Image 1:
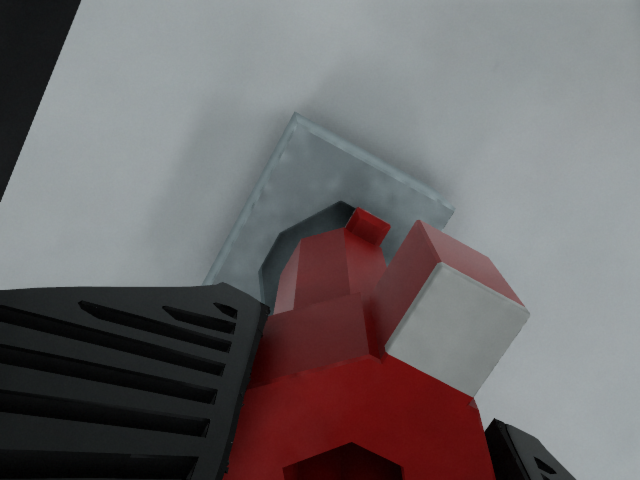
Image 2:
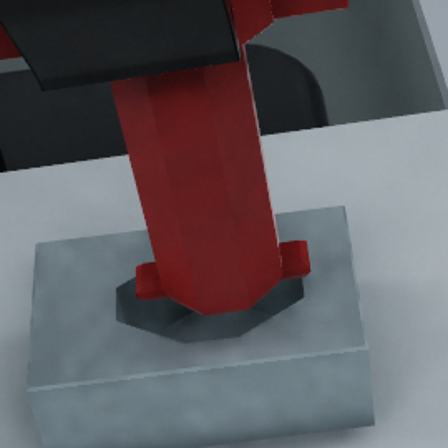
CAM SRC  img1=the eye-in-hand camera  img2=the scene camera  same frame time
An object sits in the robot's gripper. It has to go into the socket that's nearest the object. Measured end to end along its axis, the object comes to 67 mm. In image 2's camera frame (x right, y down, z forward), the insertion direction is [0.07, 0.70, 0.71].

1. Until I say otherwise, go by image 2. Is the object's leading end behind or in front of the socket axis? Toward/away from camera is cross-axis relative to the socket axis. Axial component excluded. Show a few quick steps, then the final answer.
Image 2: leading end at [224, 279], socket at [209, 292]
Image 1: leading end at [336, 275], socket at [318, 277]
Let g be the gap along the axis, d the offset away from image 2's camera, and s the offset to the right in image 2
s ≈ 3.0 mm
In image 2 it looks 1.7 mm out along the axis: 0.73 g + 0.69 d - 0.01 s = 1.7
In image 1 it looks 0.3 mm out along the axis: 0.35 g - 0.53 d - 0.77 s = 0.3
Solving: g = 4.3 mm, d = -2.1 mm
Final answer: in front
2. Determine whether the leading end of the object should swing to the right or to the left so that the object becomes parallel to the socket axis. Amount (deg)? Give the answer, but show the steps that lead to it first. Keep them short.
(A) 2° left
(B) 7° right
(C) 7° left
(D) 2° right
Leading end at [224, 279]
30 mm back along its center line: [193, 132]
If it were straight, that would be at [200, 138]
The difference has a component of 5.9 px to the left
At about 6.51 px/mm, that's 5.9 / 6.51 = 0.9 mm
Its tail end leans asin(0.9 / 30) = 2° that way, so its leading end points to the right
Final answer: A
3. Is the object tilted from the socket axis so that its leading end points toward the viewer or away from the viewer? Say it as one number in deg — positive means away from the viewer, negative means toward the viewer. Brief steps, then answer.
If it were straight, the object would be seen about 47° from end-on
It's seen about 51° from end-on
Its tail end leans 51 - 47 = 4° away from the viewer, so its leading end points toward the viewer
Final answer: -4
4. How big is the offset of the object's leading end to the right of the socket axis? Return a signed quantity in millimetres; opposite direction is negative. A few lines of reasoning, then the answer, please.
Leading end at [224, 279], socket at [209, 292]
Gap along the axis ≈ 4.3 mm
Pushed straight in, it lands at [227, 297]
Its miss has a component of 17.5 px to the right
Scale that way ≈ 5.87 px/mm
Offset = 17.5 / 5.87 = 3.0 mm
Final answer: 3.0
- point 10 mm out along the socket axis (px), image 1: [322, 295]
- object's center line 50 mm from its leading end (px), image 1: [343, 410]
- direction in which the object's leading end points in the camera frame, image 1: [0.00, -0.29, 0.96]
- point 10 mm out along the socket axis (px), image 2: [201, 249]
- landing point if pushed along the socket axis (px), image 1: [334, 268]
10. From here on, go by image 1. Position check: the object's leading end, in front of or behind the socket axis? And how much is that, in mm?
in front, 1.2 mm
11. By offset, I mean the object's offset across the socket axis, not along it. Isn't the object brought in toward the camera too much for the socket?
Yes
